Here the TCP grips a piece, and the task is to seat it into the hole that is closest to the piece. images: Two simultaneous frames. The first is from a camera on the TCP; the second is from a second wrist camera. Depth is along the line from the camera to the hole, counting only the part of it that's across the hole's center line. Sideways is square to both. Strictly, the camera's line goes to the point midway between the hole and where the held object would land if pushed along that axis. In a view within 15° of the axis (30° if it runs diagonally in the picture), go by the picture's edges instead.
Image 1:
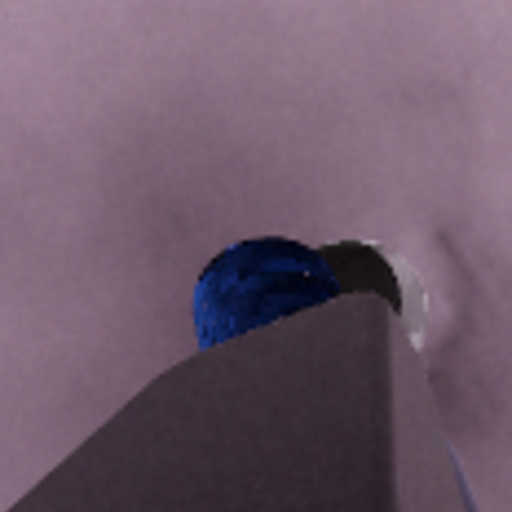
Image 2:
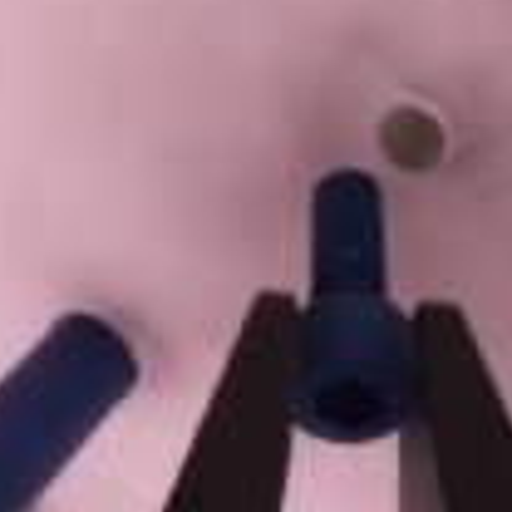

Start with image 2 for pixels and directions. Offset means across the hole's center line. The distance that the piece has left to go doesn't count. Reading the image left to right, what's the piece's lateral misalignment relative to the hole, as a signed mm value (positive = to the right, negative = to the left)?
-2.6 mm
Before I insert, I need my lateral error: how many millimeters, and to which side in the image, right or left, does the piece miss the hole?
2.6 mm, left
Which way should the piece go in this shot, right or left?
It should go right.
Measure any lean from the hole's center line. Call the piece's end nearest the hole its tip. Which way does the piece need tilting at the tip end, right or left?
Right
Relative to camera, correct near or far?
Near
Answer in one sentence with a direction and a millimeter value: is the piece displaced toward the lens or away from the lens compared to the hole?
It is displaced 5.1 mm away from the lens.
